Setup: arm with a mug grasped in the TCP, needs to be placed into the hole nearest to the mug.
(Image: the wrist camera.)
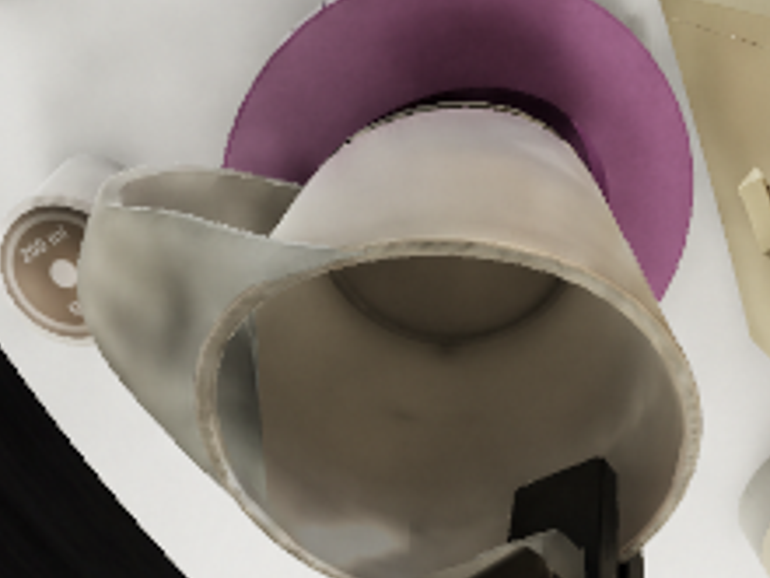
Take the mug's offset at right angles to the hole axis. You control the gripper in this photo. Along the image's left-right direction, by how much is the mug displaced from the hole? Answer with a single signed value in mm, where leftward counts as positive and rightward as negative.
+5.9 mm
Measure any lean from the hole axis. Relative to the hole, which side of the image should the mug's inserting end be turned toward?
Left
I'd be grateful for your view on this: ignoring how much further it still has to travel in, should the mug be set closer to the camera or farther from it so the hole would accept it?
farther
